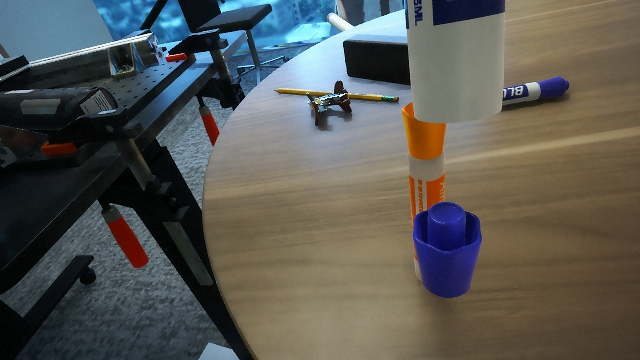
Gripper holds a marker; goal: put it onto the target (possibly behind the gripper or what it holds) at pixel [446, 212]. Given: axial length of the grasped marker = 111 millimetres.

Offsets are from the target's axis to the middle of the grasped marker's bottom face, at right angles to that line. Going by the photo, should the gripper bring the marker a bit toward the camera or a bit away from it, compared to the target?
A bit away from the camera, 6 mm.

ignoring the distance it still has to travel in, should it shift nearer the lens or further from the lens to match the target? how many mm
further from the lens, 6 mm

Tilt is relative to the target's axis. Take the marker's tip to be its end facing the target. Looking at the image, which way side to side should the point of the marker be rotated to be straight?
Left

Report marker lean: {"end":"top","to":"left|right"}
{"end":"top","to":"left"}

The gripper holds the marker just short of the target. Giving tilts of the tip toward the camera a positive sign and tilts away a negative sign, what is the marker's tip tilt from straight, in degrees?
+14°

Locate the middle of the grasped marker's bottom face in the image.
[456, 111]

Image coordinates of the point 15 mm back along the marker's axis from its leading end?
[453, 35]

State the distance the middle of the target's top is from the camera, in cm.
10.6 cm

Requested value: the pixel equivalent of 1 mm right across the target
3.8

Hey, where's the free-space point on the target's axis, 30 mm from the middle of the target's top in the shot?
[447, 115]

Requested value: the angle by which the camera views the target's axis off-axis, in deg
47°

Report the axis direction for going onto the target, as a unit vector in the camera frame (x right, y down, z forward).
[0.20, 0.79, 0.59]

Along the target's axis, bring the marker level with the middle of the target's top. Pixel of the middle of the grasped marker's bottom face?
[453, 227]

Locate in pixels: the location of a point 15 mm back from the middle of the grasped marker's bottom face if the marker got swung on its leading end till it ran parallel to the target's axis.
[458, 38]
